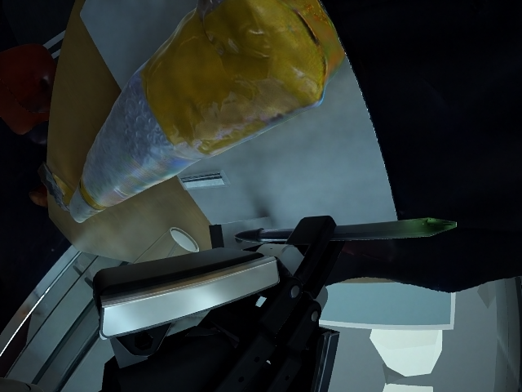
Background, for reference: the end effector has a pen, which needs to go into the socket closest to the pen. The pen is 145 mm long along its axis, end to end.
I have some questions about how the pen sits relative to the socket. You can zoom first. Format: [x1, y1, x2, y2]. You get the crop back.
[180, 190, 280, 290]
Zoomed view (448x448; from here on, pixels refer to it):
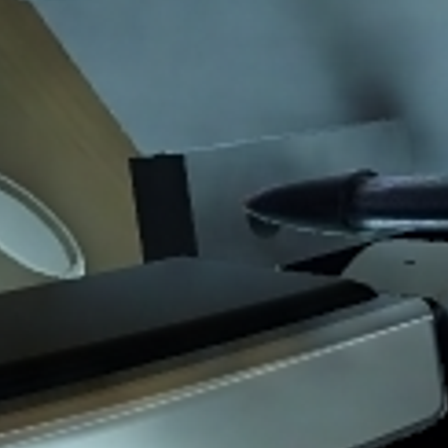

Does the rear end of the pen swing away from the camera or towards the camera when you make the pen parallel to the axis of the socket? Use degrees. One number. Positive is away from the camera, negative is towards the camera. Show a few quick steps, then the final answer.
Leading end at (246,204)
30 mm back along its center line: (366,201)
If it were straight, that would be at (384,196)
The difference has a component of 17.0 px towards the camera
At about 4.51 px/mm, that's 17.0 / 4.51 = 3.8 mm
Its rear end leans asin(3.8 / 30) = 7° that way, so its leading end points away from the camera
So: 7

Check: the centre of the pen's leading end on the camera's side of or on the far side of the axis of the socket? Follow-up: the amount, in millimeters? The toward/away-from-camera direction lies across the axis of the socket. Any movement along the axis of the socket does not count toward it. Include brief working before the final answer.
Leading end at (246,204), socket at (265,215)
Gap along the axis ≈ 3.9 mm
Pushed straight in, it lands at (231,205)
Its miss has a component of 33.6 px towards the camera
Scale that way ≈ 4.34 px/mm
Offset = 33.6 / 4.34 = 7.7 mm
So: camera's side, 7.7 mm

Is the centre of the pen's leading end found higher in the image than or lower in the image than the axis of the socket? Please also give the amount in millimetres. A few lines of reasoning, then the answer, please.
Leading end at (246,204), socket at (265,215)
Gap along the axis ≈ 3.9 mm
Pushed straight in, it lands at (231,205)
Its miss has a component of 11.9 px up in the image
Scale that way ≈ 5.87 px/mm
Offset = 11.9 / 5.87 = 2.0 mm
So: higher, 2.0 mm

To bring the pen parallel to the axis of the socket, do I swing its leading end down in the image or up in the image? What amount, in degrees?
down, 1 degree
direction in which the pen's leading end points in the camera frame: [-0.66, 0.14, 0.74]
